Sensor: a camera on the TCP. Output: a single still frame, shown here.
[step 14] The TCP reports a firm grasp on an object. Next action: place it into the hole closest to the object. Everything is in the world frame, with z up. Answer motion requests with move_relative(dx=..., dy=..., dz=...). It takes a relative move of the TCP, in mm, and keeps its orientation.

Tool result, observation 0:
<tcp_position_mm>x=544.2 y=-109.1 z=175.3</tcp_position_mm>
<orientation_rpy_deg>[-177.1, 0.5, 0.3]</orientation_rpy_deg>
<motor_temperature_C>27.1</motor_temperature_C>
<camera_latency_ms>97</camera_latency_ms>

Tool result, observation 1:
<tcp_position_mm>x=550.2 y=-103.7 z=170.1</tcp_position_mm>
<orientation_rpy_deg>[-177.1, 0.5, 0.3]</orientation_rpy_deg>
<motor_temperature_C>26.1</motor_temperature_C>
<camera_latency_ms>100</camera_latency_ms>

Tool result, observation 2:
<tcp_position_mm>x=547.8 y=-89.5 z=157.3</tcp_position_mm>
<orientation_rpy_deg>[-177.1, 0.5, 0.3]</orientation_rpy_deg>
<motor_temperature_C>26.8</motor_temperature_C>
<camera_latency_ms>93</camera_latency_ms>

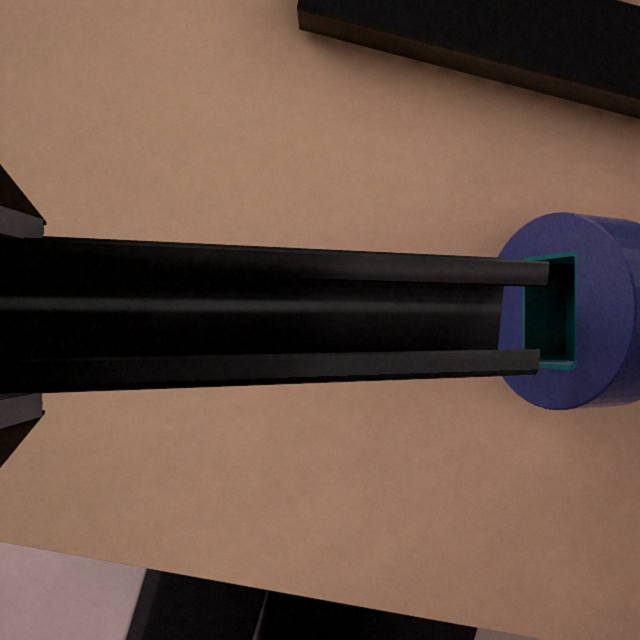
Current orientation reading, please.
[-177.1, 0.5, 0.3]

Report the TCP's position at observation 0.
x=544.2 y=-109.1 z=175.3
